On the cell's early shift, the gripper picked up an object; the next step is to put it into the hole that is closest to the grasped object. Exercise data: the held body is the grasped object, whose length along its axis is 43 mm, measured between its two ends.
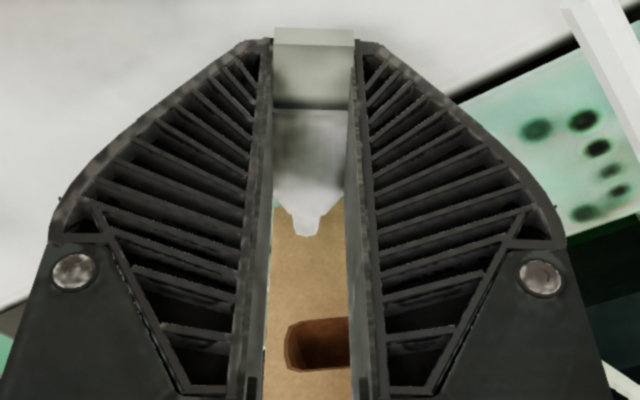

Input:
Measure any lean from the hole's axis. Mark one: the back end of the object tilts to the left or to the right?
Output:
right
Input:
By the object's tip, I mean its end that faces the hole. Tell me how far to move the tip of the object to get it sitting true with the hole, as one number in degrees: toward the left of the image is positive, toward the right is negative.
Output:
-12°
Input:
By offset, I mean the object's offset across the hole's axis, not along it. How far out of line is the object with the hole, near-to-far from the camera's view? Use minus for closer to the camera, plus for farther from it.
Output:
+12 mm
